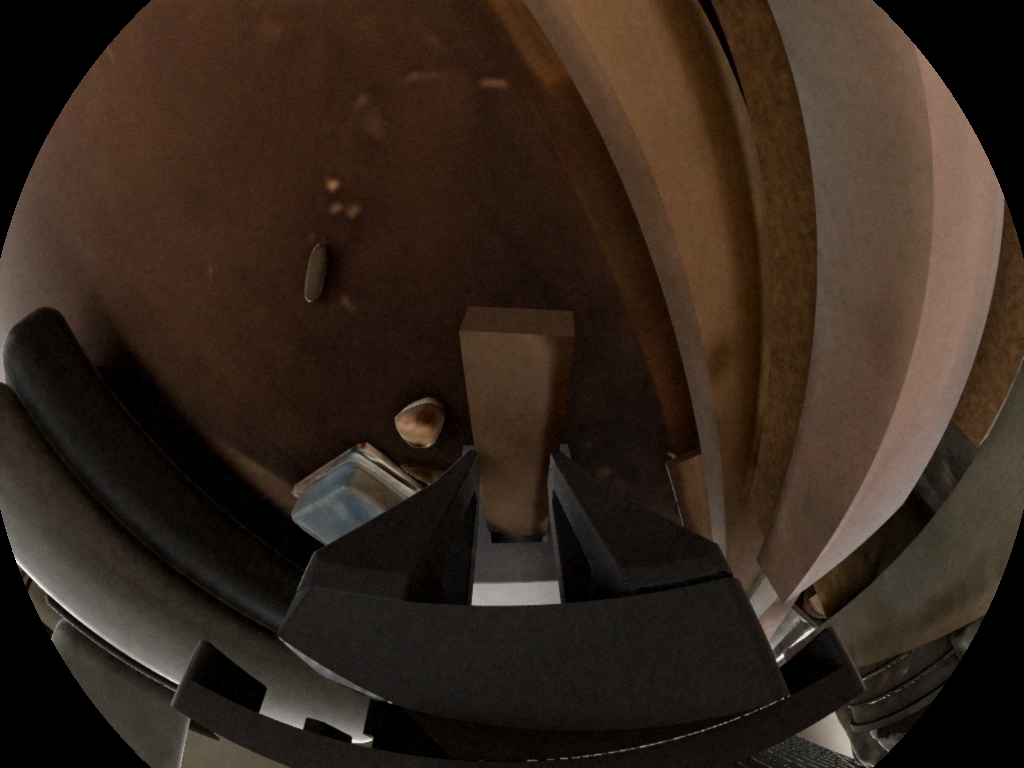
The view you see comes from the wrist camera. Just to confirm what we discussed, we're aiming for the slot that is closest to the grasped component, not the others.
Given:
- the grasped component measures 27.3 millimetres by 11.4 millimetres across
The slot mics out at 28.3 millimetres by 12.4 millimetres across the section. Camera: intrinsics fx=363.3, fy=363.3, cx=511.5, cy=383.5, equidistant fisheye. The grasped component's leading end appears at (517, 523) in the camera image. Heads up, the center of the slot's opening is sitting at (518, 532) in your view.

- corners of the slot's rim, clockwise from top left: (489, 522), (545, 521), (547, 541), (489, 543)
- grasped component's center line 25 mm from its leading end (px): (518, 498)
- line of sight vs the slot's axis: 33°
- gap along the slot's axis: 9.0 mm
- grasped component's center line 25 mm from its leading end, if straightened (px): (519, 491)
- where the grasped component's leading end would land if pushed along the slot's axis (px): (517, 533)
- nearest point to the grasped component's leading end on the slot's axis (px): (518, 522)

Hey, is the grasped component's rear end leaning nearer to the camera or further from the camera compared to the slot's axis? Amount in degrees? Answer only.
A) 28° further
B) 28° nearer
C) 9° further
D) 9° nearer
D

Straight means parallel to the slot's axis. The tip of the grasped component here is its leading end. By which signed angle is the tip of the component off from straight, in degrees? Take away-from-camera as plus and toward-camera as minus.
+9°

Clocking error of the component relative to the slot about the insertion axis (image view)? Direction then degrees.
CW 8 deg

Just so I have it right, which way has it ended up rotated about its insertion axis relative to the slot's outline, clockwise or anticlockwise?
Clockwise

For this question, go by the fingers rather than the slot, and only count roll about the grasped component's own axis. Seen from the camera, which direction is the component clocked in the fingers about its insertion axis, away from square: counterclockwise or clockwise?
clockwise

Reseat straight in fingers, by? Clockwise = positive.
-7°
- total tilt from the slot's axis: 9°
